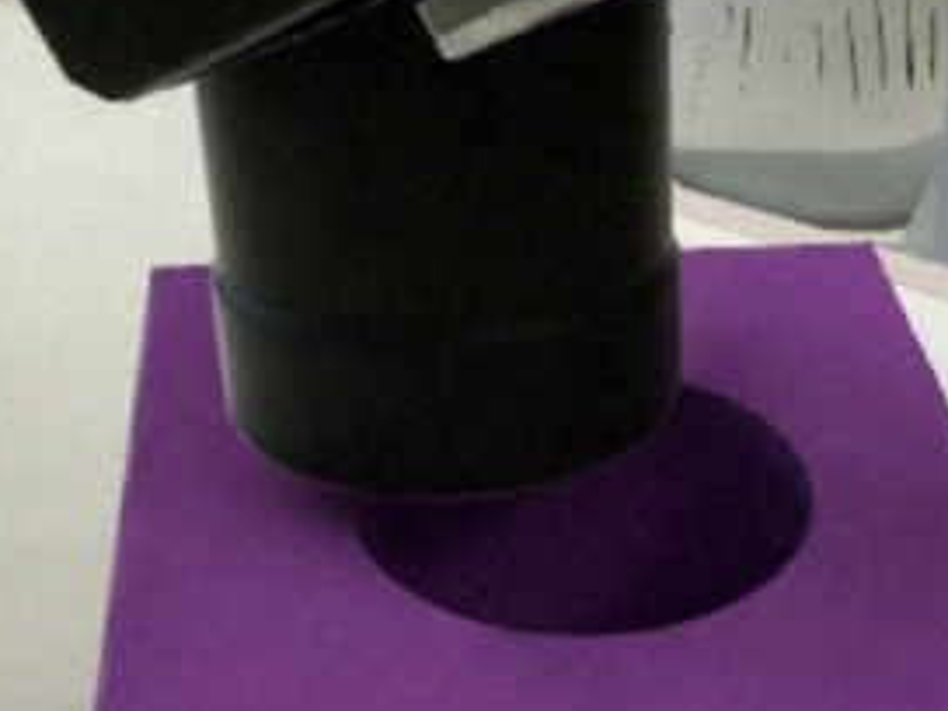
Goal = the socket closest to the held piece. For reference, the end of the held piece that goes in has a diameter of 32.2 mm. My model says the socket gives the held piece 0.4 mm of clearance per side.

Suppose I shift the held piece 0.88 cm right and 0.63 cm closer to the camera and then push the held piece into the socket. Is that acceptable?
Not yet. Tilt the held piece's back end 7 deg closer to the camera, pivoting on its bottom. Then make that move, and slide it straight in.
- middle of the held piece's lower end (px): (462, 407)
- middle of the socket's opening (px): (588, 490)
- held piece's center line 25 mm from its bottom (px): (438, 71)
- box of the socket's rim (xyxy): [351, 370, 813, 635]
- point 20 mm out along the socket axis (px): (587, 245)
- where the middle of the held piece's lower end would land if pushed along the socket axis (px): (463, 444)
